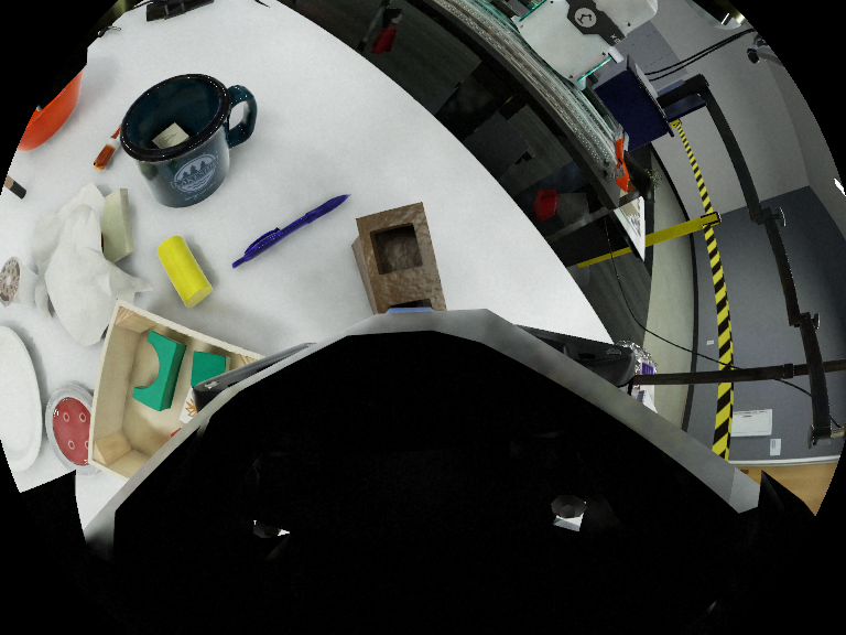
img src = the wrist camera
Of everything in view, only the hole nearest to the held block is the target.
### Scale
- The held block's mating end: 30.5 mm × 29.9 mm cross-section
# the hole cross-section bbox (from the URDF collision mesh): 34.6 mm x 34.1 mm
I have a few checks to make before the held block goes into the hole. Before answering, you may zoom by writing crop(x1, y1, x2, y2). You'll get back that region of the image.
crop(370, 230, 490, 350)
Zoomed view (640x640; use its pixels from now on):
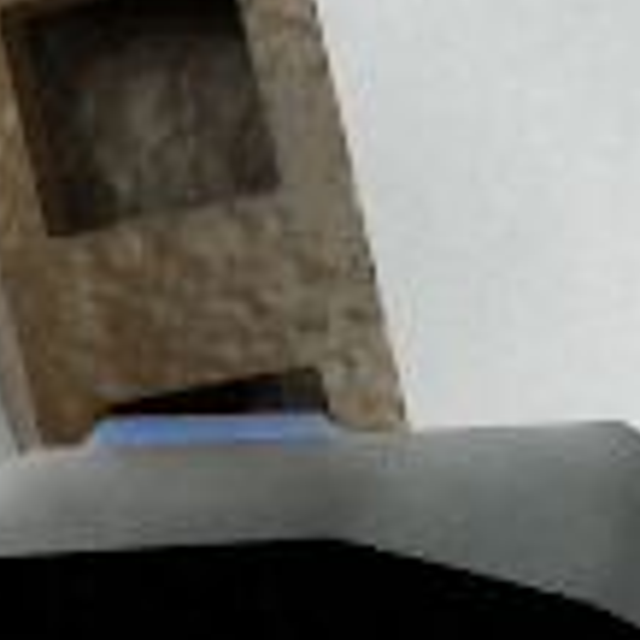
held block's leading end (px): [219, 532]
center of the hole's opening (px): [230, 500]
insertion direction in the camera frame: [0.05, -0.20, 0.98]
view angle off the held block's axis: 8°
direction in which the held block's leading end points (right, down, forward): [-0.03, -0.10, 0.99]
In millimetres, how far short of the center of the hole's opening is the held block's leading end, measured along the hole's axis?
Unclear when looking along the axis: roughly 12 to 36 mm. A side view would help.
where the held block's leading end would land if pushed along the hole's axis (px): [234, 490]
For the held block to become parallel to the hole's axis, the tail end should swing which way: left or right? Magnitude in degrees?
Hard to tell from this view: probably between 24° left and 4° right. I'd look again from closer, or from another side.
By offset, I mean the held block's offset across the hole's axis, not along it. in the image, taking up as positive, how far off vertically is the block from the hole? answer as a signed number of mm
+2 mm
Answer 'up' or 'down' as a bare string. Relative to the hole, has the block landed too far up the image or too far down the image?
up
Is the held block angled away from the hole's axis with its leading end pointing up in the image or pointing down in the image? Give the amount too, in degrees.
Hard to tell from this view: somewhere between 8° up and 21° down. A closer look or another angle would help.
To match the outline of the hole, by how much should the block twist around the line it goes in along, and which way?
Anticlockwise, 10°.
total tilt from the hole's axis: 7°
